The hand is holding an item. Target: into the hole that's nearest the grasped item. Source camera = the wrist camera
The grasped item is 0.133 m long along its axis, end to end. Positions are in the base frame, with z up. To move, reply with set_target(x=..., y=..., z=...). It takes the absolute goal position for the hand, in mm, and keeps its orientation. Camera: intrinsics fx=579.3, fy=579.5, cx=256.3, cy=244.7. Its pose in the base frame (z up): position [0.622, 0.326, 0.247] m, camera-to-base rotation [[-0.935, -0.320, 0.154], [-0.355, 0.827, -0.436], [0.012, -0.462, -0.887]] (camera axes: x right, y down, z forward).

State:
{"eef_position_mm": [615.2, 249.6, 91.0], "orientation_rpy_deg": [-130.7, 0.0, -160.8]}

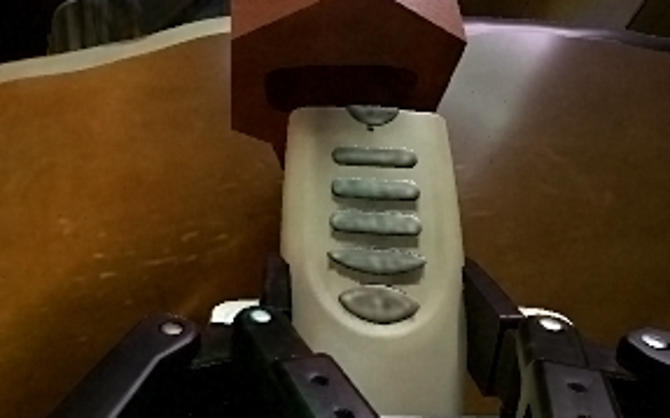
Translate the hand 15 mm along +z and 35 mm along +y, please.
set_target(x=615.2, y=284.6, z=106.0)
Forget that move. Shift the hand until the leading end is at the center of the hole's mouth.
set_target(x=627.4, y=233.8, z=85.1)
